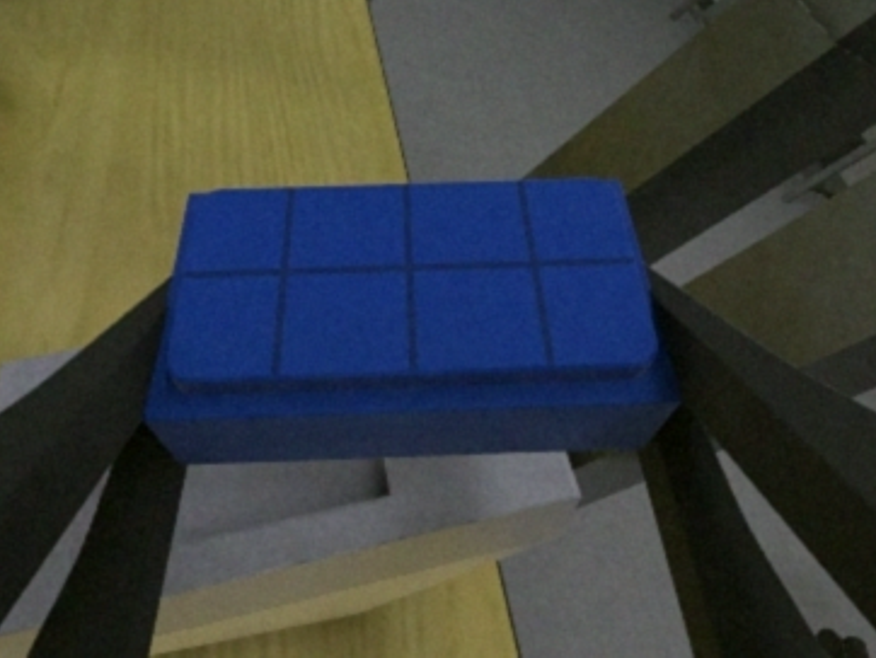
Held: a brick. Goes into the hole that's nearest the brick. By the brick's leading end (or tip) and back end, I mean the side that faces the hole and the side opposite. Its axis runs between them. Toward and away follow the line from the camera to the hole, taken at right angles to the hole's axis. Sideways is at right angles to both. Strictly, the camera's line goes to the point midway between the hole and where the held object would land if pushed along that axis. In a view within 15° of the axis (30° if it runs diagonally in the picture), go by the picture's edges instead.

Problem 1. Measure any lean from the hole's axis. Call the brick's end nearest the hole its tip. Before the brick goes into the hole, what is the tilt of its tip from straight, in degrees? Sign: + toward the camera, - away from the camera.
-3.7°
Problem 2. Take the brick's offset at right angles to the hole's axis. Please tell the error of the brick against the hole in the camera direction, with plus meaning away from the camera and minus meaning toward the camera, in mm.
-24.9 mm
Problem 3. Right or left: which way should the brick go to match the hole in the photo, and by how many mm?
Left, 35.1 mm
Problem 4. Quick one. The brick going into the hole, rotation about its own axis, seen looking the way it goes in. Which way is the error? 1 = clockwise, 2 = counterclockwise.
1
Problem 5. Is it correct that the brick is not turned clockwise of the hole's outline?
No
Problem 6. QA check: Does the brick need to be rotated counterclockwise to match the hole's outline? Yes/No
Yes
